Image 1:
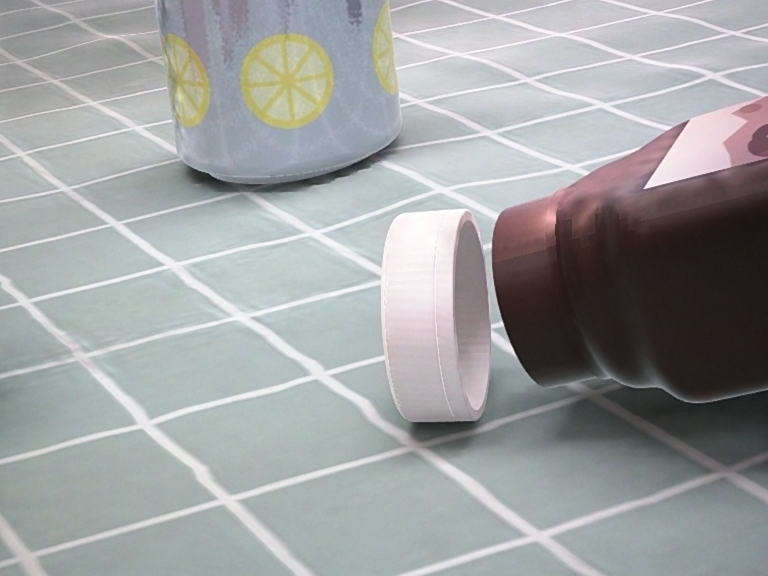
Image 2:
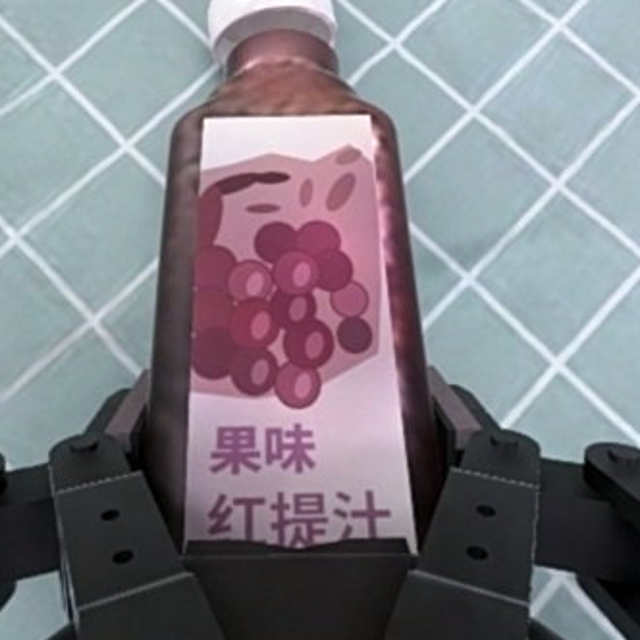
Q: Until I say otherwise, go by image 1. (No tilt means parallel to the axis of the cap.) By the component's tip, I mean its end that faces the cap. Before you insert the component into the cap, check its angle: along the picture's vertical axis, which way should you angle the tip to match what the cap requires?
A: Up
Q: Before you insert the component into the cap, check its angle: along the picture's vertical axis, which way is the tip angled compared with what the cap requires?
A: Down
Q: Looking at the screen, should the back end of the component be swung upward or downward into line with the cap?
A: downward
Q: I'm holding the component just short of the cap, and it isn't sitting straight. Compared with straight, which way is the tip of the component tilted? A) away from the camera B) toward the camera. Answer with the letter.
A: A
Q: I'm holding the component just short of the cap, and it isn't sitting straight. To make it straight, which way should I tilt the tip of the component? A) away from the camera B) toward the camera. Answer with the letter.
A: B
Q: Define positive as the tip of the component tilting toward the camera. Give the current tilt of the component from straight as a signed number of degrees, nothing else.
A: -12
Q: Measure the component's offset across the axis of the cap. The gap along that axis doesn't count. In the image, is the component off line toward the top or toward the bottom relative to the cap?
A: Toward the top
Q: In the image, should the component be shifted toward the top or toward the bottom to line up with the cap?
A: Toward the bottom
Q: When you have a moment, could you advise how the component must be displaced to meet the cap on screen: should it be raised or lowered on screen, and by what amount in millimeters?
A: Lowered, 3.0 mm
